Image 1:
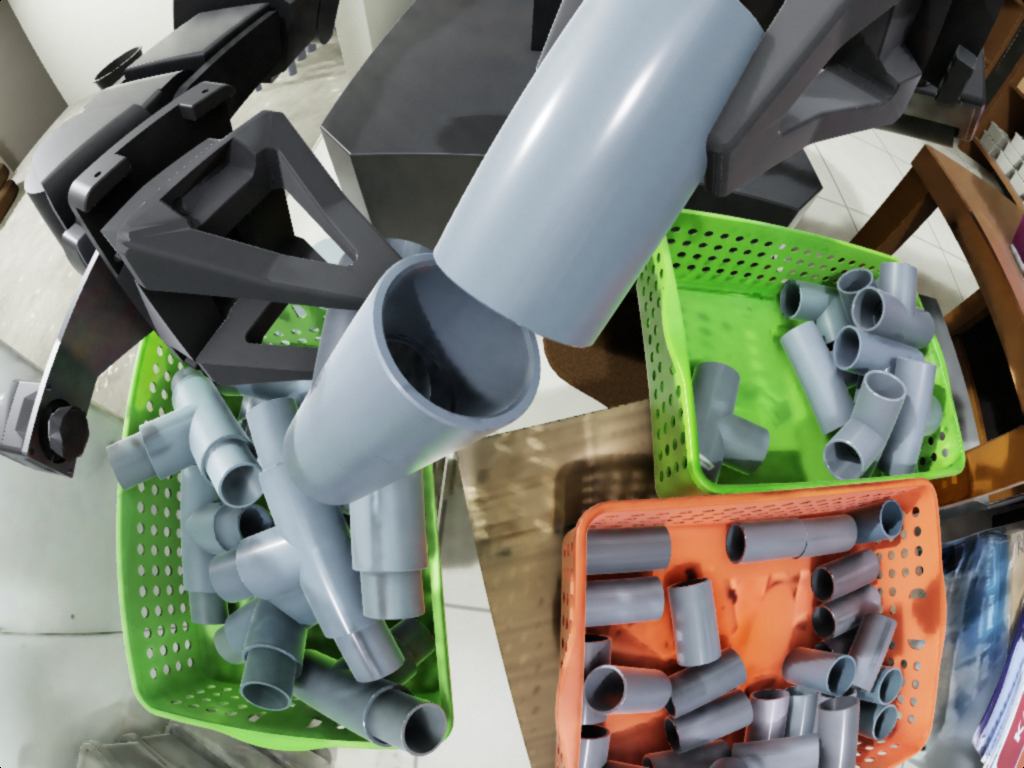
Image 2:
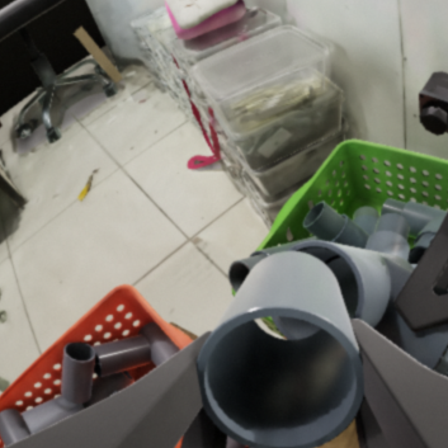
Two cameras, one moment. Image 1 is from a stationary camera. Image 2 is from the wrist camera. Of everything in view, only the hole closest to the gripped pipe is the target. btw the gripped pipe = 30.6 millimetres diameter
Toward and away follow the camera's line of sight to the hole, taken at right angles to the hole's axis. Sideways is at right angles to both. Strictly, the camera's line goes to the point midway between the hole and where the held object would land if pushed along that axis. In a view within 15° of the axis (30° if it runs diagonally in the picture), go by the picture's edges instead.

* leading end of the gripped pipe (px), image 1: (515, 293)
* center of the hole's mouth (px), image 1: (464, 333)
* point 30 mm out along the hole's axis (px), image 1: (573, 241)
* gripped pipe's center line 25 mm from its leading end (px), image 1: (594, 164)
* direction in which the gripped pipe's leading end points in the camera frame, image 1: [-0.49, 0.77, 0.40]
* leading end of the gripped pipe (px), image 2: (291, 299)
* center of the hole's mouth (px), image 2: (312, 295)
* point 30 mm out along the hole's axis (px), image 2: (265, 298)
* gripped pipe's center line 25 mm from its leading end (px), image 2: (287, 327)
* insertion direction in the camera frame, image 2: [0.50, 0.13, 0.85]
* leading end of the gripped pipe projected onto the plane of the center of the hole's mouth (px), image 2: (312, 297)
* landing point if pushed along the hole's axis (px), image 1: (468, 333)

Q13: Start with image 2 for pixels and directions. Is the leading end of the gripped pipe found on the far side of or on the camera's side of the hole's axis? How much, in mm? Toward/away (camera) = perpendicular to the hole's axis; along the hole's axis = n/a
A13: 0.3 mm to the far side

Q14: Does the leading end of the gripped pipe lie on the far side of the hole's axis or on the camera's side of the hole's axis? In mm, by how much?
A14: 0.3 mm to the far side

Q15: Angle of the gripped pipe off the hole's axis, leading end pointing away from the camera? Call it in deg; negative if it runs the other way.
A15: 26

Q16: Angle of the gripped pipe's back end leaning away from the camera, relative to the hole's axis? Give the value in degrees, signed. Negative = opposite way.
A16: -26

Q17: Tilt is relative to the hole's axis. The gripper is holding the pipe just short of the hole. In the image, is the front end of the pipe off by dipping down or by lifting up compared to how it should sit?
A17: up

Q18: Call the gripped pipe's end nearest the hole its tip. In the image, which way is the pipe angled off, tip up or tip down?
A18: Tip up

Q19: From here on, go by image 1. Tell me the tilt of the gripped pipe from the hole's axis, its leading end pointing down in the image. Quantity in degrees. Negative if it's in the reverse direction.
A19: 19

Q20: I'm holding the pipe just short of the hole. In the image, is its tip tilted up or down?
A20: Down
